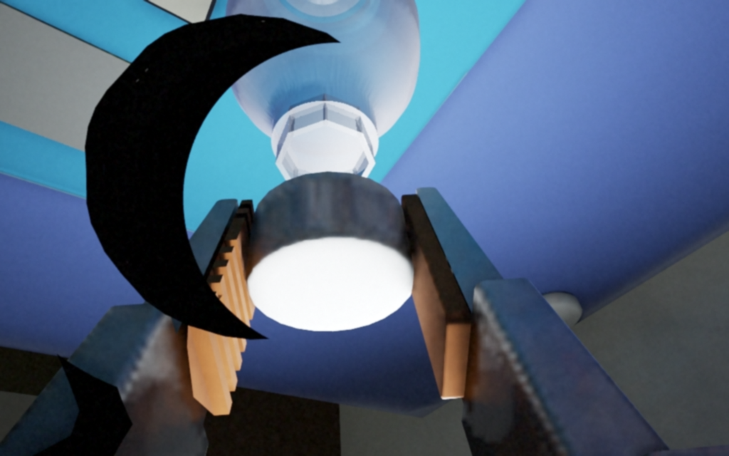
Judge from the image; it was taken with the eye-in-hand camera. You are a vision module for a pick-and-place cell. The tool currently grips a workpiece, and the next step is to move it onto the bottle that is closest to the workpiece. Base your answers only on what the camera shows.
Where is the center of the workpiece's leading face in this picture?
(329, 224)
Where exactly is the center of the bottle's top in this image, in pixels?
(326, 163)
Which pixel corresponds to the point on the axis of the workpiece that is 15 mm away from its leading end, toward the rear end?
(331, 287)
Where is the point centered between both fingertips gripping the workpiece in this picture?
(330, 229)
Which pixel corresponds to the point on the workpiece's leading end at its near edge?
(328, 167)
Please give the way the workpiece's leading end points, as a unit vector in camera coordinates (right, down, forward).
[-0.08, -0.75, 0.65]
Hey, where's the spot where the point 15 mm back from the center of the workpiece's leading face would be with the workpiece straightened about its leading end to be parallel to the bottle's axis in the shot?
(331, 285)
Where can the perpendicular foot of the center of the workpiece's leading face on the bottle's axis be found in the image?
(328, 242)
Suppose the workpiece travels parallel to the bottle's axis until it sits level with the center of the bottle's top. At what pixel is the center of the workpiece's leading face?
(327, 146)
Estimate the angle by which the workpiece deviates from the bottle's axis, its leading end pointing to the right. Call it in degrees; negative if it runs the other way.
0
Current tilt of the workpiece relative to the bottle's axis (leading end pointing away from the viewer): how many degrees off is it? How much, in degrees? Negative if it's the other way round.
-3
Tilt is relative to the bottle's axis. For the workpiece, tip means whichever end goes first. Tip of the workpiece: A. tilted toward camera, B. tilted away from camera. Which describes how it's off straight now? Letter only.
A
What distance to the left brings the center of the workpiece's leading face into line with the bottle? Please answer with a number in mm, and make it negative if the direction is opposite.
0
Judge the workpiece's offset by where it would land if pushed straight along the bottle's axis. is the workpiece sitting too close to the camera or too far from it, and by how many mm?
too close to the camera, 5 mm
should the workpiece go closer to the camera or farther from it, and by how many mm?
farther from the camera, 5 mm
